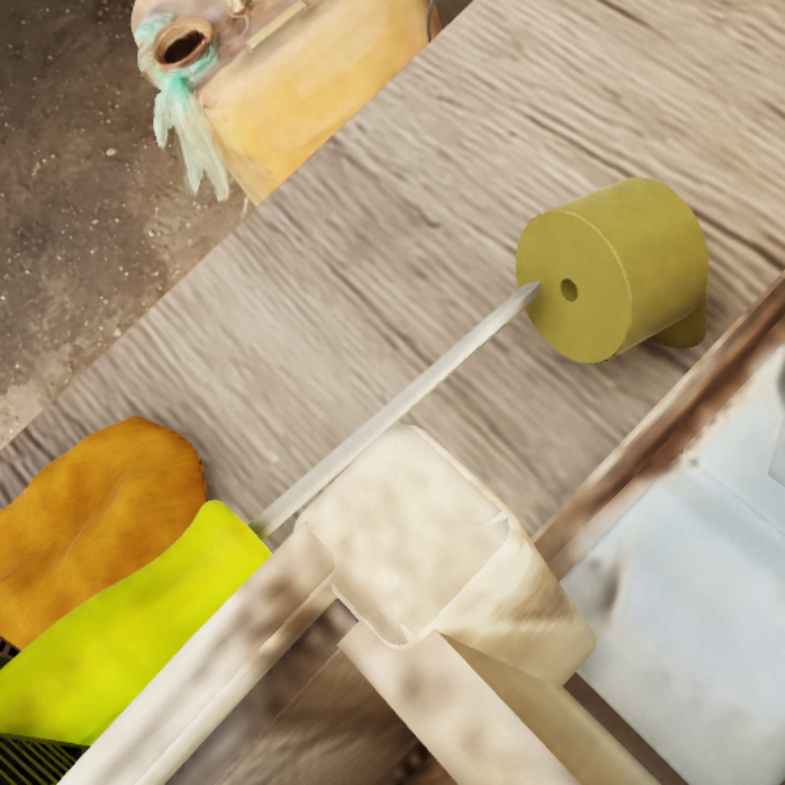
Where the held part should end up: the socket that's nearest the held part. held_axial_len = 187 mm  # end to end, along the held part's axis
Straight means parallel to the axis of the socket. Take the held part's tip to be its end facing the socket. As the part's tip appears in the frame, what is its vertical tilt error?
Tip tilted up
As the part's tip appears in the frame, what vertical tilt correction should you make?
Tip tilted down
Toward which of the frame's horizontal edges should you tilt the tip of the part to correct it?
Toward the bottom edge
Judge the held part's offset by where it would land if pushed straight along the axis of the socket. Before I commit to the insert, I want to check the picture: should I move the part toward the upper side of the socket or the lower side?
Move it toward the lower side in the picture.
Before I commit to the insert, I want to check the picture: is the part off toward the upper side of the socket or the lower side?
It's off toward the upper side in the picture.
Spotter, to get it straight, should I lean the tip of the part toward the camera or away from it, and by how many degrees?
Away from the camera, 9.1°
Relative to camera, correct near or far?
Near
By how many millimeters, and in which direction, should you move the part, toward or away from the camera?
7.9 mm toward the camera
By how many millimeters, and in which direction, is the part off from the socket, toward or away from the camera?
7.9 mm away from the camera
